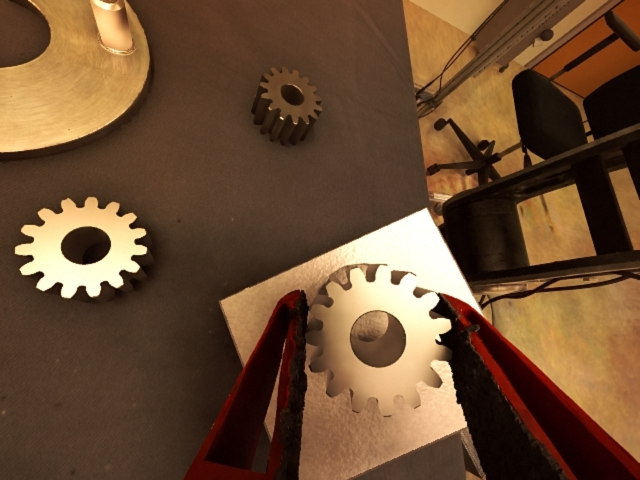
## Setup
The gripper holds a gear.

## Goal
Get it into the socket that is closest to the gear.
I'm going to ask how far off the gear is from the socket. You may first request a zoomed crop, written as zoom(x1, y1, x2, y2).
zoom(260, 220, 480, 440)
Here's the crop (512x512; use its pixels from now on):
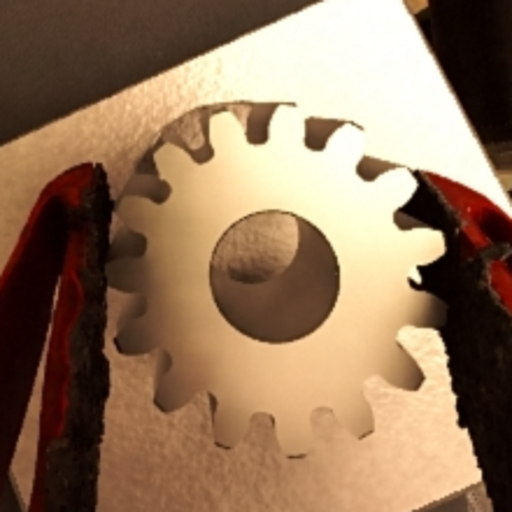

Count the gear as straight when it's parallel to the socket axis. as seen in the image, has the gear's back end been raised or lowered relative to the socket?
it's been lowered.

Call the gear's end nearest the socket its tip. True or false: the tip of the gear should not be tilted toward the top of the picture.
True

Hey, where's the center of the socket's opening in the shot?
[238, 217]

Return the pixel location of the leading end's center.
[250, 234]

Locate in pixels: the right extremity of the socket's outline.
[358, 218]

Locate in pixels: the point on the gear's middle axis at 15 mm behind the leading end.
[262, 256]

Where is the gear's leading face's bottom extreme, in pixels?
[252, 371]

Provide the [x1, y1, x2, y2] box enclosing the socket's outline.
[122, 101, 357, 341]

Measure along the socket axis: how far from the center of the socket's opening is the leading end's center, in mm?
Unclear from nearly end-on: about 16 to 30 mm. A look from the side would settle it.

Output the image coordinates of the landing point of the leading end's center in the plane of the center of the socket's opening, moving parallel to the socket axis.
[239, 218]
